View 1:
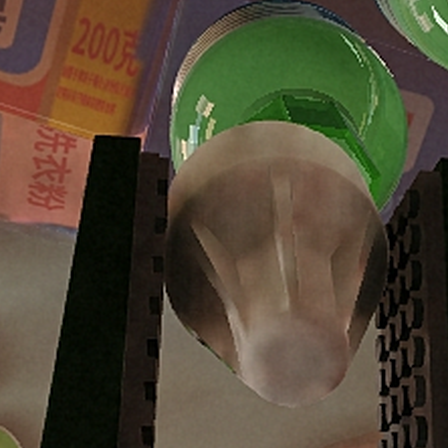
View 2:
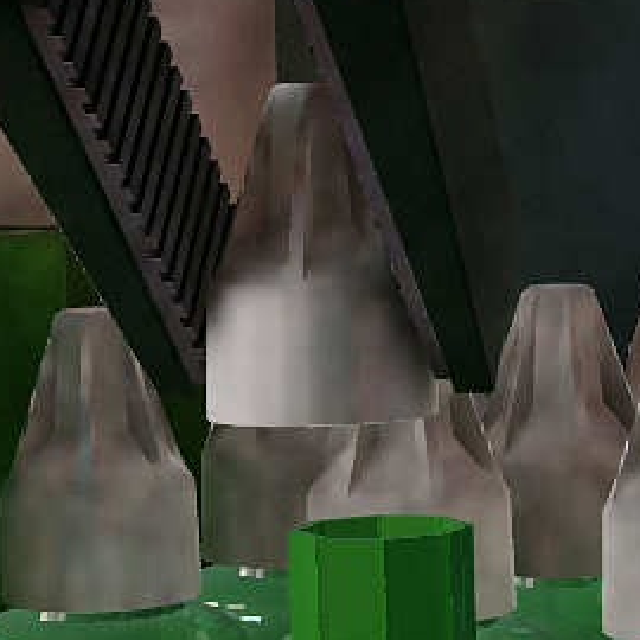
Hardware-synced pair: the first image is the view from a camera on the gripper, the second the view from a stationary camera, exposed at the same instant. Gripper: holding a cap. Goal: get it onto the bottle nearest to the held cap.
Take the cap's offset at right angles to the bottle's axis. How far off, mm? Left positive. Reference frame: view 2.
6.3 mm
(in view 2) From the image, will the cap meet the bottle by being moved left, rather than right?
No
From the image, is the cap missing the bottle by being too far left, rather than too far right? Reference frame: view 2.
Yes
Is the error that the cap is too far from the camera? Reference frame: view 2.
Yes
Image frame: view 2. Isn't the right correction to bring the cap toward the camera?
Yes
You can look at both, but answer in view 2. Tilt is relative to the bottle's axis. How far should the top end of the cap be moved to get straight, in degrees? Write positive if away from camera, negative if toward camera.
-2°
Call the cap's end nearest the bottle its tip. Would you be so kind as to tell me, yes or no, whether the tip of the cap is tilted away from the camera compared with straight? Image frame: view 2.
No
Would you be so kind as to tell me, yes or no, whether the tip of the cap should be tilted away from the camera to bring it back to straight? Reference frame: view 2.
Yes
